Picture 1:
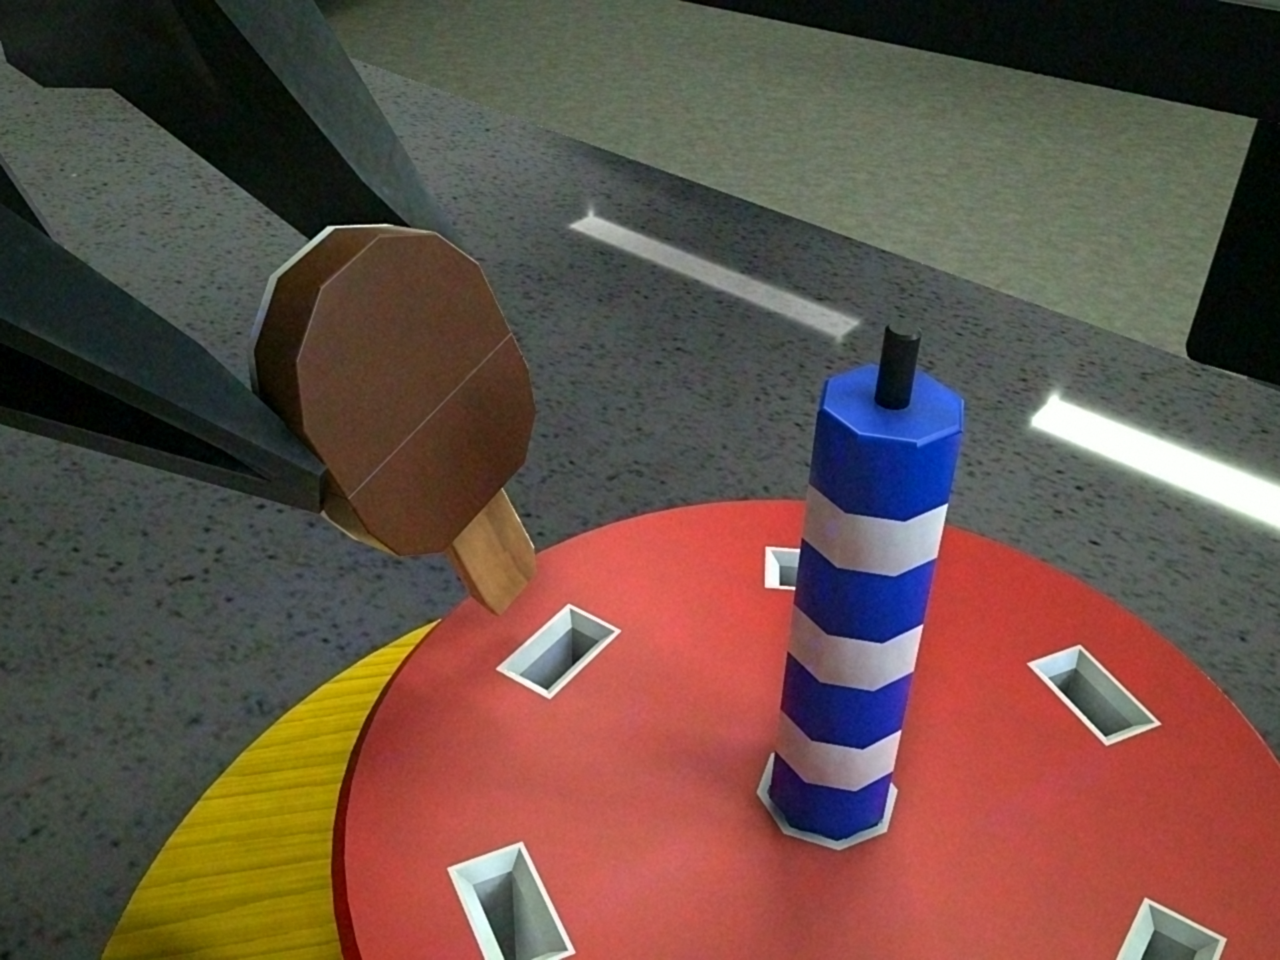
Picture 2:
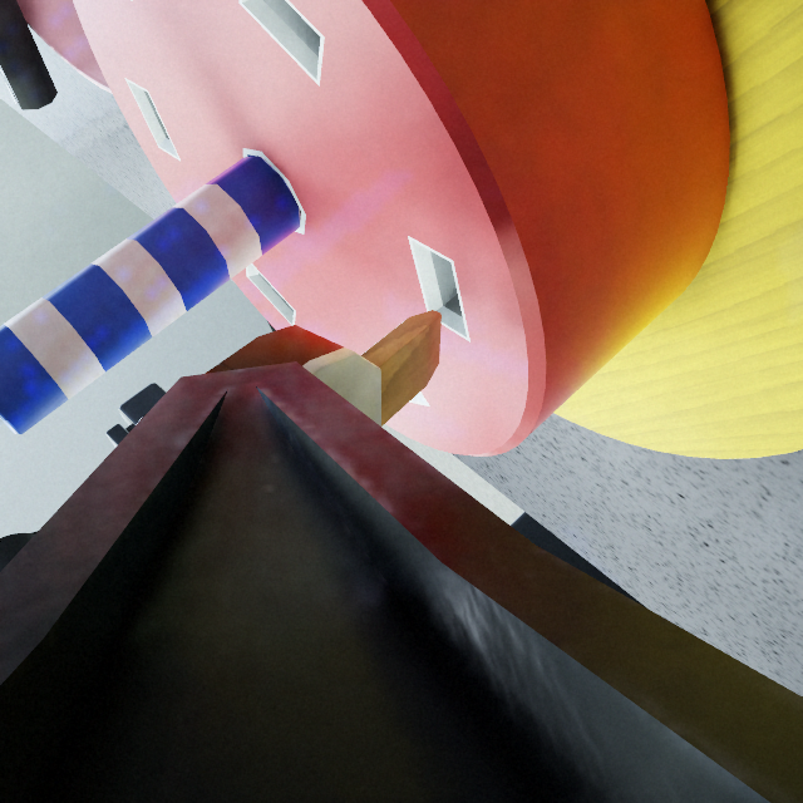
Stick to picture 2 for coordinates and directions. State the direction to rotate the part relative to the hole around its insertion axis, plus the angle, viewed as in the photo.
counterclockwise, 3°

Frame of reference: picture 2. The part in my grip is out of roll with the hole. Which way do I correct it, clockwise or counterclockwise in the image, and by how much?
Counterclockwise, by 3°.

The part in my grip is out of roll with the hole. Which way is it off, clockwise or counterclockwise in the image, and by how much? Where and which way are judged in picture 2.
Clockwise, by 3°.

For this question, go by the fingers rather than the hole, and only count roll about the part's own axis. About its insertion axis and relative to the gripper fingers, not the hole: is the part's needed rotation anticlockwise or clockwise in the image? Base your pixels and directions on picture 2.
anticlockwise

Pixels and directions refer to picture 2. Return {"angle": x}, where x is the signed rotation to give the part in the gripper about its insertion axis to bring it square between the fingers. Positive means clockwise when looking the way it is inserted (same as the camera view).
{"angle": -2}

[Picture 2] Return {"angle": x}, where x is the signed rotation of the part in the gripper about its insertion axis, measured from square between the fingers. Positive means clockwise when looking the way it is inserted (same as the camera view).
{"angle": 2}

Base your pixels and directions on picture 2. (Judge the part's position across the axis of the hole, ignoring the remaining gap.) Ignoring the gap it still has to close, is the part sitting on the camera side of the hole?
Yes

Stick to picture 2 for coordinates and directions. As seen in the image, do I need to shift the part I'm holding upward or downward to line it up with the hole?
upward

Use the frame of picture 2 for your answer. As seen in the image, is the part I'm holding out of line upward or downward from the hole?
downward

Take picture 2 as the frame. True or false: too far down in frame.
True

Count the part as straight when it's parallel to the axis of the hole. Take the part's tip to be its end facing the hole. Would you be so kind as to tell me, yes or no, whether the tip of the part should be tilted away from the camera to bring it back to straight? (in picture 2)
No

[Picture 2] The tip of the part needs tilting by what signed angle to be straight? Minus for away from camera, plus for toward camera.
+20°
